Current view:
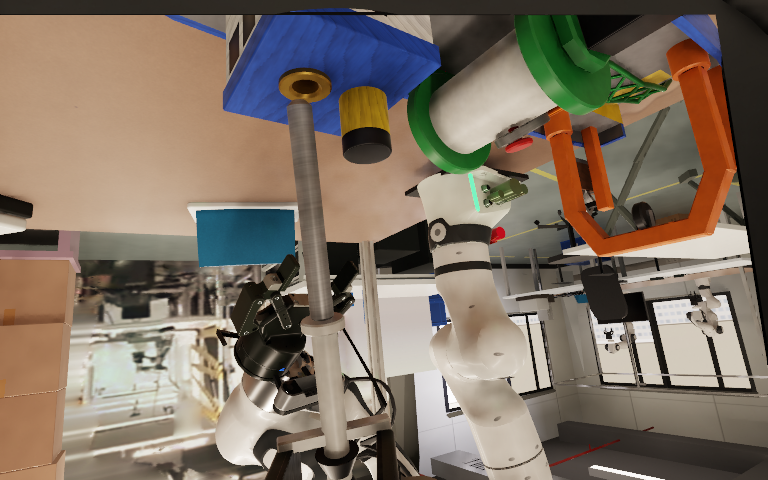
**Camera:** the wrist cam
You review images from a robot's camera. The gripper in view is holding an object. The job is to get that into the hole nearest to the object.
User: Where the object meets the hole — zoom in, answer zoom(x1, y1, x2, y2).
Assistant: zoom(220, 20, 360, 160)
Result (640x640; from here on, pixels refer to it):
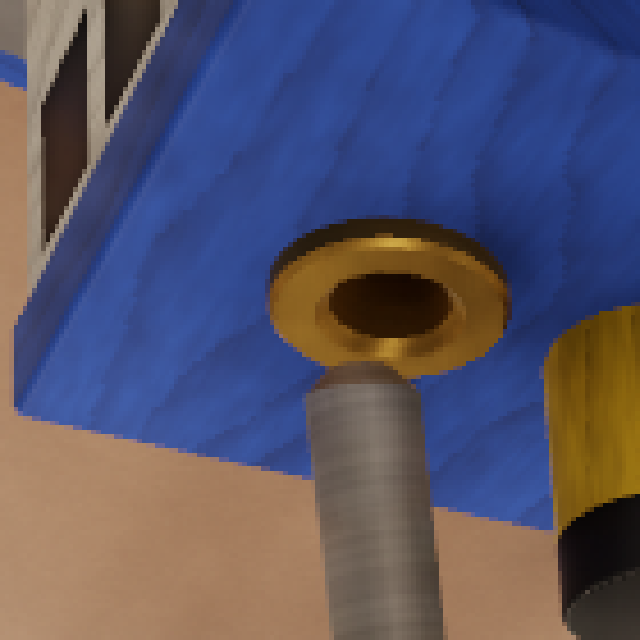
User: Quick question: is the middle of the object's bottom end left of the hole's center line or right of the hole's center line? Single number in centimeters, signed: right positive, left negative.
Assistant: -0.24
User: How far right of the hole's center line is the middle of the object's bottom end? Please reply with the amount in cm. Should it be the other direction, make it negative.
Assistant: -0.24
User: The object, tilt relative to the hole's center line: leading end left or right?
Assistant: left
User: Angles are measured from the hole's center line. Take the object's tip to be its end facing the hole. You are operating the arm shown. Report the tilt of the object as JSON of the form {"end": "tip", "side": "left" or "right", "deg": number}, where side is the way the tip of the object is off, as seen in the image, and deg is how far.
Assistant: {"end": "tip", "side": "left", "deg": 3.1}
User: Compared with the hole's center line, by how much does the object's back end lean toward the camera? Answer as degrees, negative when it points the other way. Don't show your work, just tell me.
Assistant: -19.9
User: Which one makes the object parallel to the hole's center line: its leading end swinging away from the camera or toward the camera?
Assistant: away
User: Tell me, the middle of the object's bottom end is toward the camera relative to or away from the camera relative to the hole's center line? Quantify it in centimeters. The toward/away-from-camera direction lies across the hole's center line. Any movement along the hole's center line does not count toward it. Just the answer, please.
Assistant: toward, 0.07 cm
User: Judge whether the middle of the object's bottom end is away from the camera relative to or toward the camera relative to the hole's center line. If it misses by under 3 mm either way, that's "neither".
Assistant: neither
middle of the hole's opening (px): [391, 316]
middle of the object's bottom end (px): [359, 368]
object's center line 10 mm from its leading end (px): [375, 514]
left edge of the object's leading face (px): [305, 371]
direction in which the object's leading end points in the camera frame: [-0.09, -0.99, -0.13]
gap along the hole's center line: 0.45 cm
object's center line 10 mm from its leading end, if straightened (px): [366, 499]
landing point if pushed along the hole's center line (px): [356, 310]
